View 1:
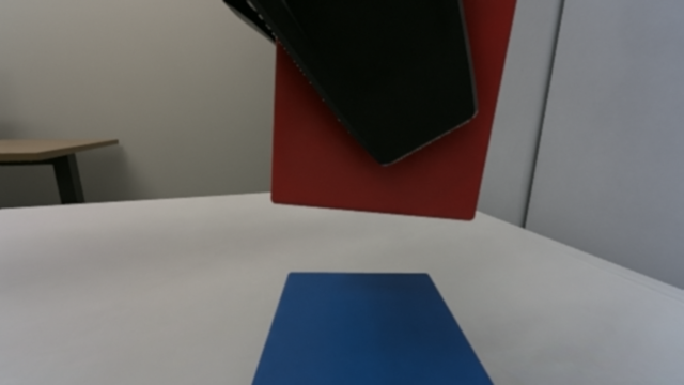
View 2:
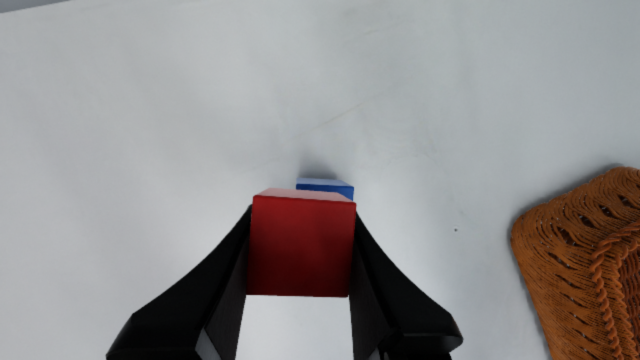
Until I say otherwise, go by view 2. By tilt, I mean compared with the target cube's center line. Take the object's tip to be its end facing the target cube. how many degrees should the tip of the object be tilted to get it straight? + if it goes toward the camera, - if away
+4.3°

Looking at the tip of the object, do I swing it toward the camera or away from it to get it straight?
Toward

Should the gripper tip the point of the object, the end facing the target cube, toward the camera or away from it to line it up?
Toward the camera

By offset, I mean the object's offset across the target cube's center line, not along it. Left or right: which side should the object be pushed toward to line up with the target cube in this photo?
right

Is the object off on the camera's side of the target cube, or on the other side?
the camera's side

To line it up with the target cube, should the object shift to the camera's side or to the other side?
the other side

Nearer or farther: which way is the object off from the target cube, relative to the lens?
Nearer
